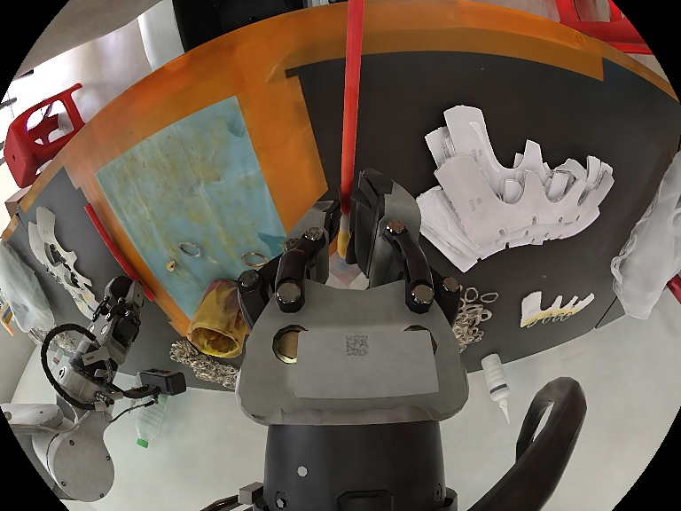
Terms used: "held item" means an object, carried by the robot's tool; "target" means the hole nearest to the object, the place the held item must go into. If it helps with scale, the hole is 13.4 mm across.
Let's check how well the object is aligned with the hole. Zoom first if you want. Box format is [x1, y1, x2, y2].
[300, 210, 400, 310]
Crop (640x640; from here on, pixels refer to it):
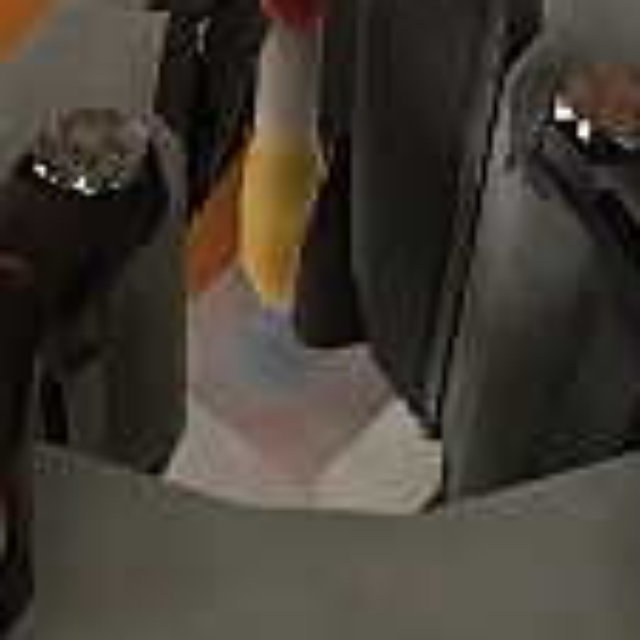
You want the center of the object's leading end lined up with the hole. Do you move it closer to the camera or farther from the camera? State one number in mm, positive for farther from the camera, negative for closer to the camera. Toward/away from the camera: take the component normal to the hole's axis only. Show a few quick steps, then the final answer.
Leading end at [278, 310], hole at [275, 358]
Gap along the axis ≈ 5.8 mm
Pushed straight in, it lands at [277, 333]
Its miss has a component of 24.9 px farther from the camera
Scale that way ≈ 7.21 px/mm
Offset = 24.9 / 7.21 = 3.5 mm
So: -3.5
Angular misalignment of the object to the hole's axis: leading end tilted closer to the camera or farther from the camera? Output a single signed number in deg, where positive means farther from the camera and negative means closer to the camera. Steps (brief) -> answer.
Leading end at [278, 310]
30 mm back along its center line: [287, 141]
If it were straight, that would be at [282, 170]
The difference has a component of 30.7 px farther from the camera
At about 7.83 px/mm, that's 30.7 / 7.83 = 3.9 mm
Its rear end leans asin(3.9 / 30) = 7° that way, so its leading end points closer to the camera
So: -7
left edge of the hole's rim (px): [220, 356]
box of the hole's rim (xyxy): [221, 310, 330, 407]
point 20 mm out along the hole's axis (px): [278, 275]
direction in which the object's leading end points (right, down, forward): [-0.02, 0.61, 0.80]
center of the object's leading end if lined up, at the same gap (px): [276, 335]
